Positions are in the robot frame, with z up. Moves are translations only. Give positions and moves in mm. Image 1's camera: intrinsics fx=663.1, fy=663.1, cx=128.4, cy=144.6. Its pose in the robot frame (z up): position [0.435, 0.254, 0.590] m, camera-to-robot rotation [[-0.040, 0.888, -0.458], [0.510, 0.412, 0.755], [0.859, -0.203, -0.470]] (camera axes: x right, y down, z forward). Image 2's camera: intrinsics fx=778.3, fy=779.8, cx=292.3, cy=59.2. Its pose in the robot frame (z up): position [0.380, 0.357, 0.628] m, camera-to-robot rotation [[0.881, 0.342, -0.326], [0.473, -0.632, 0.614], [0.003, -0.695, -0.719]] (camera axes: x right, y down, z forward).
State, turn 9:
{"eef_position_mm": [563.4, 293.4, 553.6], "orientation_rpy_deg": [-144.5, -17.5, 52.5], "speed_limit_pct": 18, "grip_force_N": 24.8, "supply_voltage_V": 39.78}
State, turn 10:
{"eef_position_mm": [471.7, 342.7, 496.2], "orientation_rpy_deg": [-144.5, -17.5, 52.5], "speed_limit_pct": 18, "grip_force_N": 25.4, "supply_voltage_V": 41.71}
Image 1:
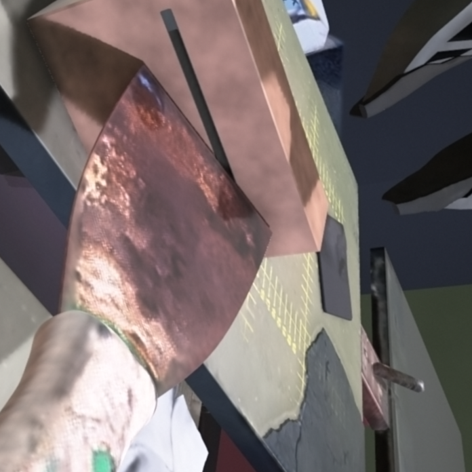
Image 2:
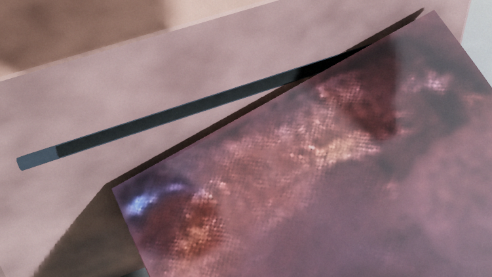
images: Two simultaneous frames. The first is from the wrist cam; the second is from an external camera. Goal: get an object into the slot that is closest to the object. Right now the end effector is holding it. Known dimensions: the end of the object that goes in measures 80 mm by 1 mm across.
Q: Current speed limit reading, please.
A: 18%
